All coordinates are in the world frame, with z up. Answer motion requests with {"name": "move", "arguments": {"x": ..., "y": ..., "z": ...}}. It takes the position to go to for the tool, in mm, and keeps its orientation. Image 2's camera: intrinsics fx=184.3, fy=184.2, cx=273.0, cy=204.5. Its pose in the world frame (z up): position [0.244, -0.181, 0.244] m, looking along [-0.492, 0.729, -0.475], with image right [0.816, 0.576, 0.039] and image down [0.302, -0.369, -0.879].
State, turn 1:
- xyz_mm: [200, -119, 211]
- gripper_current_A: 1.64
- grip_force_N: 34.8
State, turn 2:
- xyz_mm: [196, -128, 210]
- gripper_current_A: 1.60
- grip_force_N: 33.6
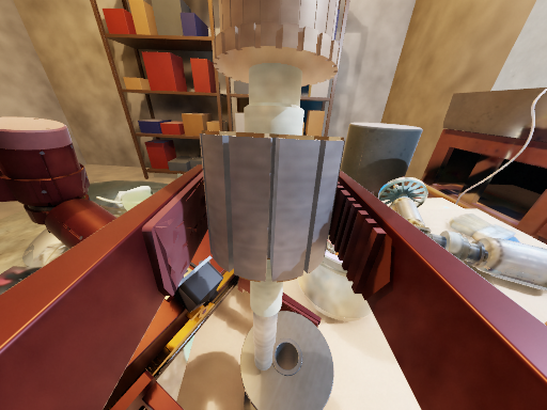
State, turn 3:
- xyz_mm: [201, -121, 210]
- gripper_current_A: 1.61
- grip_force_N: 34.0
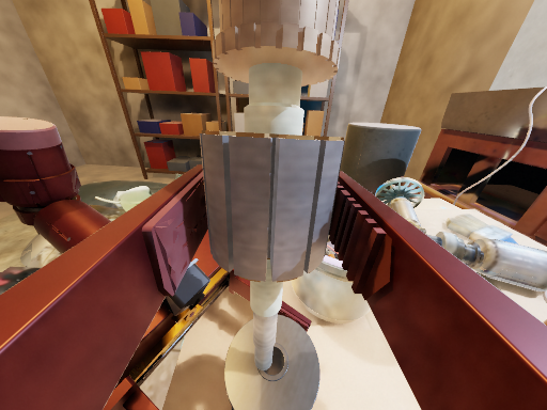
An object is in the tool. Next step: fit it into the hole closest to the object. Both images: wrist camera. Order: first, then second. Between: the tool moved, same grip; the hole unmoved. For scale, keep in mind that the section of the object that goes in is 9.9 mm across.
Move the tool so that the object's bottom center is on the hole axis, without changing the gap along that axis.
{"name": "move", "arguments": {"x": 204, "y": -116, "z": 210}}

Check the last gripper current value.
1.61 A

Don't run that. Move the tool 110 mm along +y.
{"name": "move", "arguments": {"x": 201, "y": -11, "z": 210}}

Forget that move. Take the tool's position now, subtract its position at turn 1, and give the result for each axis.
[1, -2, -1]
